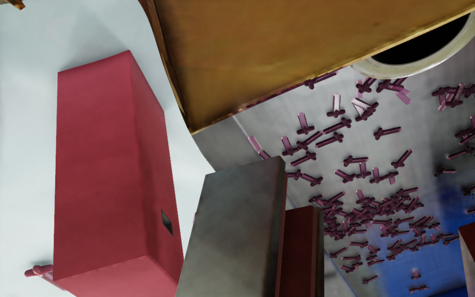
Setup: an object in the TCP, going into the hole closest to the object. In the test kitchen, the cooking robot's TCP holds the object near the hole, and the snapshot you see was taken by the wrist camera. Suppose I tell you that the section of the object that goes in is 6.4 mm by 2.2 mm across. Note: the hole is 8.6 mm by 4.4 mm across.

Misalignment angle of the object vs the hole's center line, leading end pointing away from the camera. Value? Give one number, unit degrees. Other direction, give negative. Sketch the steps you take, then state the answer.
If it were straight, the object would be seen about 79° from end-on
It's seen about 59° from end-on
Its back end leans 79 - 59 = 20° closer to the camera, so its leading end points farther from the camera
Final answer: +20
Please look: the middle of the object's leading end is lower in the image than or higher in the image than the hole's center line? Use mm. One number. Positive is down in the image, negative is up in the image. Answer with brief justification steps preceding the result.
Leading end at (195, 222), hole at (167, 223)
Gap along the axis ≈ 8.7 mm
Pushed straight in, it lands at (169, 229)
Its miss has a component of 6.7 px down in the image
Scale that way ≈ 3.18 px/mm
Offset = 6.7 / 3.18 = 2.1 mm
Final answer: +2.1
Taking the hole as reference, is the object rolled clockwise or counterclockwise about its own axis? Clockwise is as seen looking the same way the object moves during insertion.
Clockwise
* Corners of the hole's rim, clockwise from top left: (162, 211), (171, 222), (172, 234), (163, 223)
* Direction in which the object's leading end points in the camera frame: [-0.86, 0.28, 0.42]
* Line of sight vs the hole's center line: 76°
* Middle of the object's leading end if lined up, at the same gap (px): (193, 215)
